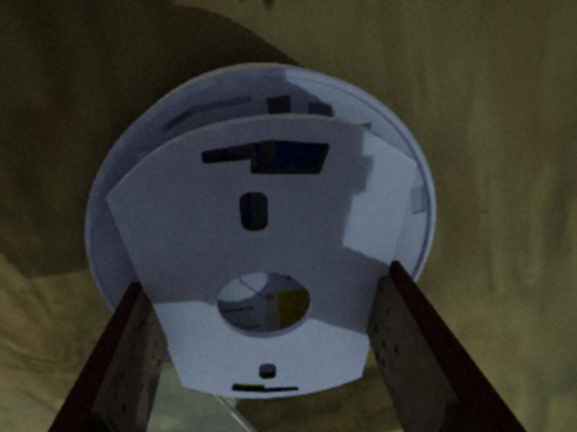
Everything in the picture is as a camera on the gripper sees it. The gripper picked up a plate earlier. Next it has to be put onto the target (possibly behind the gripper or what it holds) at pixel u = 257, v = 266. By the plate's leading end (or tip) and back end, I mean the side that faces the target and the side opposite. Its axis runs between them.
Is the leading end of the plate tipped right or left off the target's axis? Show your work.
Leading end at (261, 303)
10 mm back along its center line: (262, 331)
If it were straight, that would be at (265, 329)
The difference has a component of 3.1 px left
At about 4.01 px/mm, that's 3.1 / 4.01 = 0.8 mm
Its back end leans asin(0.8 / 10) = 5° that way, so its leading end points right
So: Right

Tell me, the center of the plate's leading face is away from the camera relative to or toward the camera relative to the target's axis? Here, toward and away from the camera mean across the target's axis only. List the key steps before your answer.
Leading end at (261, 303), target at (257, 266)
Gap along the axis ≈ 12.1 mm
Pushed straight on, it lands at (257, 277)
Its miss has a component of 11.2 px away from the camera
Scale that way ≈ 2.75 px/mm
Offset = 11.2 / 2.75 = 4.1 mm
So: Away

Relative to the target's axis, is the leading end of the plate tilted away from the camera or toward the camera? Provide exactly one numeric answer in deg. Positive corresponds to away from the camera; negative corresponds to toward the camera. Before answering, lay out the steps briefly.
If it were straight, the plate would be seen about 41° from end-on
It's seen about 46° from end-on
Its back end leans 46 - 41 = 5° away from the camera, so its leading end points toward the camera
So: -5
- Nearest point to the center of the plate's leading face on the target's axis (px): (261, 291)
